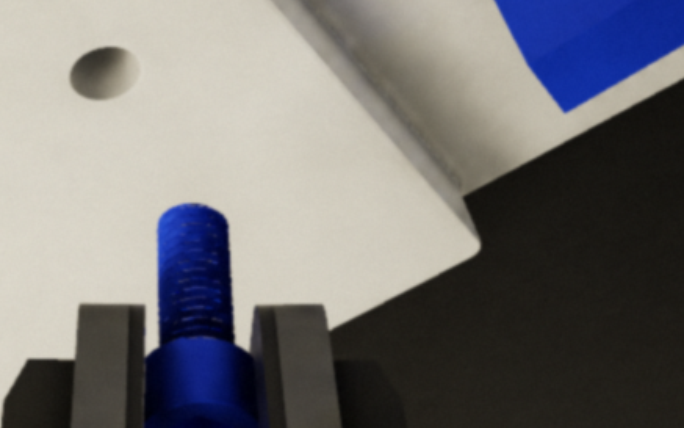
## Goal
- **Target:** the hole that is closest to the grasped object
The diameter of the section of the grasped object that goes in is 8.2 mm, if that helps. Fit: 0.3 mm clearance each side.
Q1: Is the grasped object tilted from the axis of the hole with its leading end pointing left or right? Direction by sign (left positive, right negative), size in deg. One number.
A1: -10
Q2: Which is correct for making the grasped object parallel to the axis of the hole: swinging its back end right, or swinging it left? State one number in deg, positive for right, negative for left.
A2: +10
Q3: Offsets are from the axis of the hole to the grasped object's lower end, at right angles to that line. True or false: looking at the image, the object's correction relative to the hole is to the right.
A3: False
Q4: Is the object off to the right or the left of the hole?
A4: It's off to the right.
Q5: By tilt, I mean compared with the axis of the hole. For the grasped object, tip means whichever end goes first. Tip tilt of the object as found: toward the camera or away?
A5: As found, the tip is tilted 3° away from the camera.
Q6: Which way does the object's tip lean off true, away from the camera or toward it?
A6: Away
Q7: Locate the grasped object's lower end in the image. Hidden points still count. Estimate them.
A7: (192, 224)
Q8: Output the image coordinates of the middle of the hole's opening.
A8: (105, 74)
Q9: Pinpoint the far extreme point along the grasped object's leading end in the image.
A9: (197, 247)
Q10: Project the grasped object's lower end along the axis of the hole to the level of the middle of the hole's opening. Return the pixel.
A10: (150, 63)
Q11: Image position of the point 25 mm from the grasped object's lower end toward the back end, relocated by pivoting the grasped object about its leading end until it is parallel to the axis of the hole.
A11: (240, 409)
